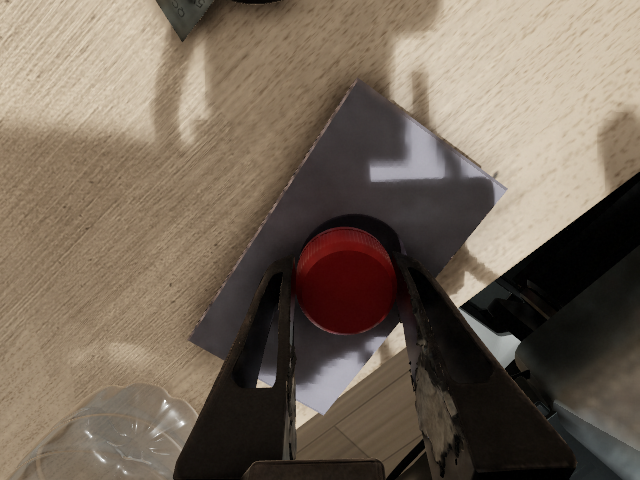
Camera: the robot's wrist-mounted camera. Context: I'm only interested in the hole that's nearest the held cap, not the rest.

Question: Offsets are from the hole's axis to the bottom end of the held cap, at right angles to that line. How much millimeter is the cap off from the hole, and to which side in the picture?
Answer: 3.3 mm to the left
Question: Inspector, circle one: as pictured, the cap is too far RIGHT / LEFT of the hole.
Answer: Left
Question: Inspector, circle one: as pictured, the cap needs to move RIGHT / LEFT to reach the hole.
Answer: Right
